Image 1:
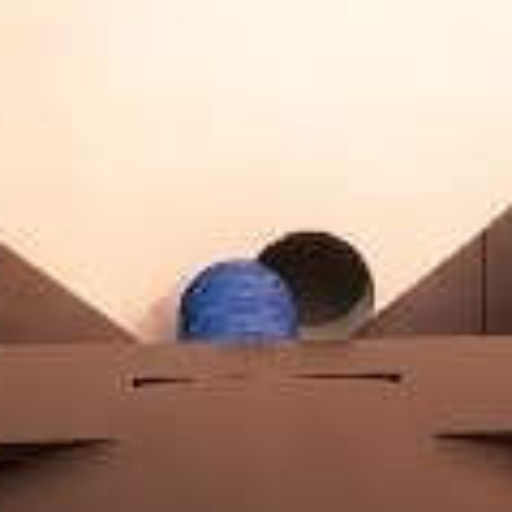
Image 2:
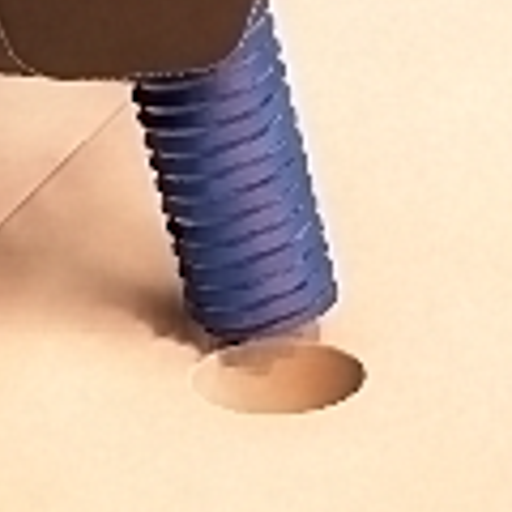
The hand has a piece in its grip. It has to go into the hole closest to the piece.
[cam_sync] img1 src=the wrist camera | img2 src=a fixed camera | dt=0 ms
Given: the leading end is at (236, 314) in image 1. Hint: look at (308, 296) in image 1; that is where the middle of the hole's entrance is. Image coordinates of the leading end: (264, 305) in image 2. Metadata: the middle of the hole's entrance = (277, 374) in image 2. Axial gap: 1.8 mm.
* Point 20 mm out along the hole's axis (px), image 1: (305, 346)
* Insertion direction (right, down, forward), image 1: [0.00, -0.14, 0.99]
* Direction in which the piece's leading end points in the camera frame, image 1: [-0.06, -0.33, 0.94]
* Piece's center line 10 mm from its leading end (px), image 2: (222, 139)
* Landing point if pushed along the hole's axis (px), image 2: (265, 335)
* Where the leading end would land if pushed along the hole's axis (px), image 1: (237, 310)
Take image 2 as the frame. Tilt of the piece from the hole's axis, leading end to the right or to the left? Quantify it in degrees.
11 degrees right
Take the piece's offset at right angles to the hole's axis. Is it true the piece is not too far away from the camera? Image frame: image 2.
No
